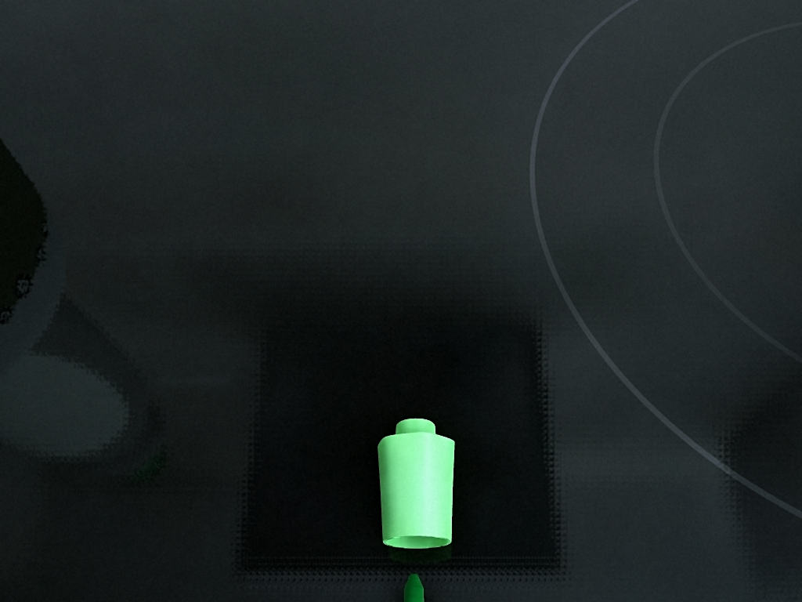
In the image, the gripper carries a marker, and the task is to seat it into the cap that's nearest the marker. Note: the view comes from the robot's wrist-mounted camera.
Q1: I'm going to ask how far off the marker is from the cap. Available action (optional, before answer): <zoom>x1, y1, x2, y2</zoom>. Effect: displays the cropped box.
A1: <zoom>350, 492, 460, 602</zoom>
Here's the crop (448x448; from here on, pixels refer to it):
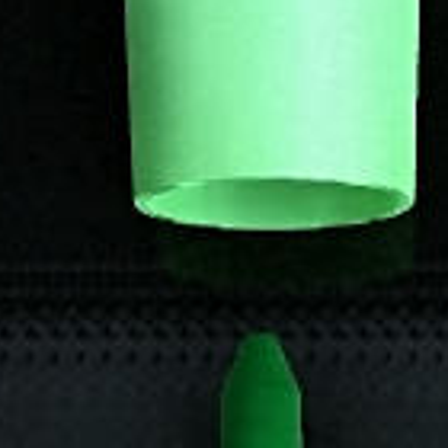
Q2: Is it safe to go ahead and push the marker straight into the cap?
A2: Yes. It's lined up and straight, so slide it straight in.
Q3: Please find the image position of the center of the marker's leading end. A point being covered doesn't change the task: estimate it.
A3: (260, 335)
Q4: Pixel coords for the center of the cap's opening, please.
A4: (273, 204)
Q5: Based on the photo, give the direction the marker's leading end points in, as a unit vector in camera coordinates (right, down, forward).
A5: [0.00, -0.86, 0.51]
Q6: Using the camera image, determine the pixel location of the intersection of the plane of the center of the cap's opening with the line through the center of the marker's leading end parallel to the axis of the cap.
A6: (259, 210)
